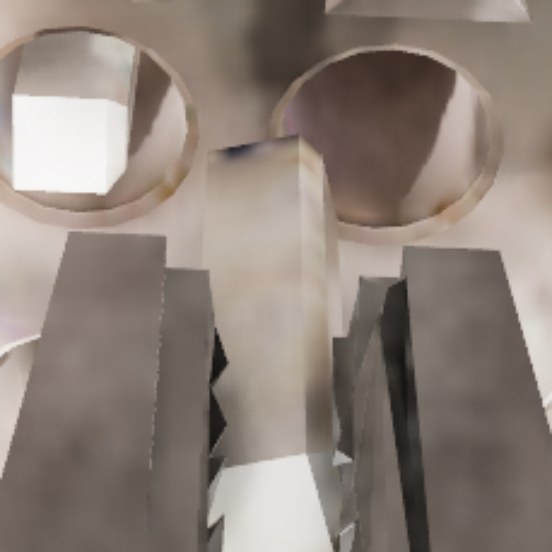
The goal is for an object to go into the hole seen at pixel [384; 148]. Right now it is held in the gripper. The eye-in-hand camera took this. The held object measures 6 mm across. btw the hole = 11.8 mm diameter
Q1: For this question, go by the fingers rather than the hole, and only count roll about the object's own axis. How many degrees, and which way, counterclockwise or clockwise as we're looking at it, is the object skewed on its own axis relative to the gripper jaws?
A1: 15.9 degrees counterclockwise
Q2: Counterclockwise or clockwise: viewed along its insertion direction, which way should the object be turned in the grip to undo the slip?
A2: It should be turned clockwise in the grip.
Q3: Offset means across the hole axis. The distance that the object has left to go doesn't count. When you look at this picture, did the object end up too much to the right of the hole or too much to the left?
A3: left
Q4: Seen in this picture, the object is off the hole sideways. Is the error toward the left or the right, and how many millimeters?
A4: Toward the left, 6 mm
